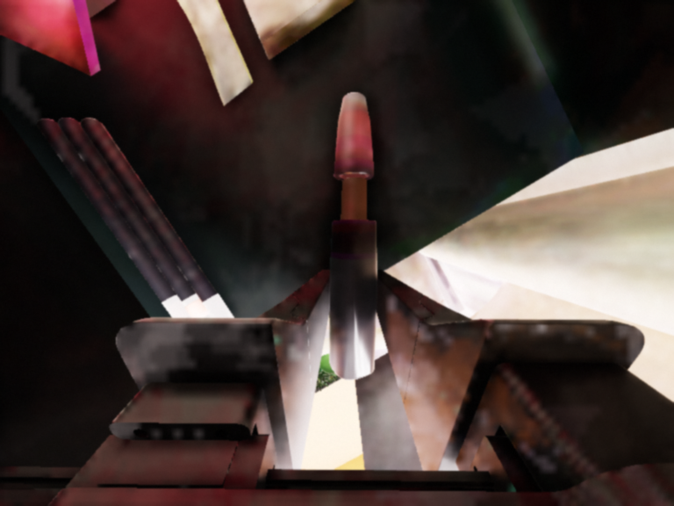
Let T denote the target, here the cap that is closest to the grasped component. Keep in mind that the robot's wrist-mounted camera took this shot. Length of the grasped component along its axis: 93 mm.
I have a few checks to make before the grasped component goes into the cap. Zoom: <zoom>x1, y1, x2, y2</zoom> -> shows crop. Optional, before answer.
<zoom>300, 170, 410, 280</zoom>
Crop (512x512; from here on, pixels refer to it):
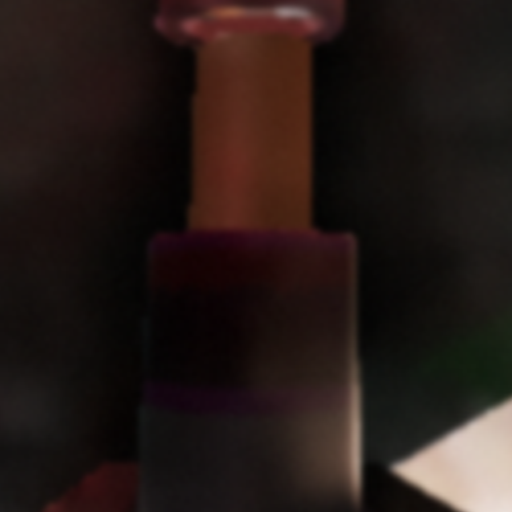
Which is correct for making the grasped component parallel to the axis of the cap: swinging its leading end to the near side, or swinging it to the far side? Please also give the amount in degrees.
1° to the near side
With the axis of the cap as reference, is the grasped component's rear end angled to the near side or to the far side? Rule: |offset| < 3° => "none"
none
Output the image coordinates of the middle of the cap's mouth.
(251, 31)
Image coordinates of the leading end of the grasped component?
(253, 44)
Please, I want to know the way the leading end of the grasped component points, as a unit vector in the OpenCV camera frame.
[0.01, -1.00, -0.08]
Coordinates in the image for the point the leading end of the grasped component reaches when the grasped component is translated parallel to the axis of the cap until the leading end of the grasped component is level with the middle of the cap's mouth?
(253, 26)
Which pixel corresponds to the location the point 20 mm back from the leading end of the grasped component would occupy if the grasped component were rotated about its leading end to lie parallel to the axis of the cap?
(251, 244)
